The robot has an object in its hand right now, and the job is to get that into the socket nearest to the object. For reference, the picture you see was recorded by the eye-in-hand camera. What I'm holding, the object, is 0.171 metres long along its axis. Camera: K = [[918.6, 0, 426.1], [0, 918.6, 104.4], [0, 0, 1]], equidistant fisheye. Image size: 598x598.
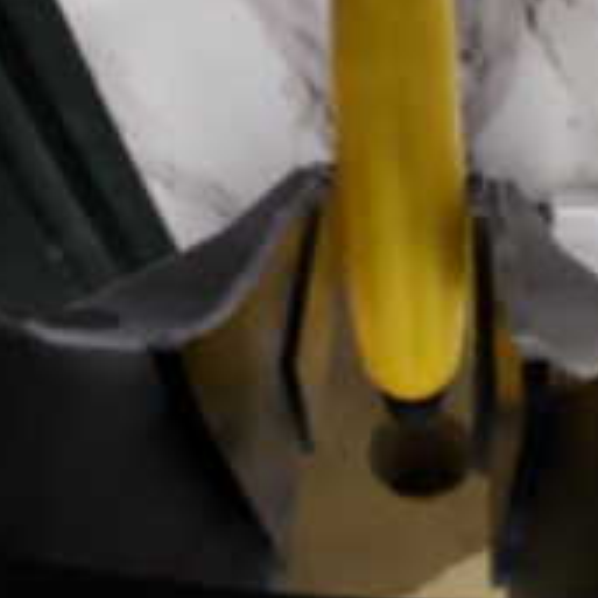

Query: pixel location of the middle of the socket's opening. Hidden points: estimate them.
(421, 450)
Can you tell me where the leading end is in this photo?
(414, 410)
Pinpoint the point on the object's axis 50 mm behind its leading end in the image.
(403, 226)
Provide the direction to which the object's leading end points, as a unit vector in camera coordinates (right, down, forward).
[0.03, 0.82, 0.57]
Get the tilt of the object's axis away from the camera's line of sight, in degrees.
36 degrees
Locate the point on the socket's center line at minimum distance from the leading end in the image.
(415, 411)
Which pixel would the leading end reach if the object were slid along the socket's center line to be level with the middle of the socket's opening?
(419, 449)
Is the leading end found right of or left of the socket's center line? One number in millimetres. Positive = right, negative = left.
-0.2
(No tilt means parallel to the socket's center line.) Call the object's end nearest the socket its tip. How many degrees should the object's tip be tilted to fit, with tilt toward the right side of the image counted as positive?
2°
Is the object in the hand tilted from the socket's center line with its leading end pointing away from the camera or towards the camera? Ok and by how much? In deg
towards, 6 degrees
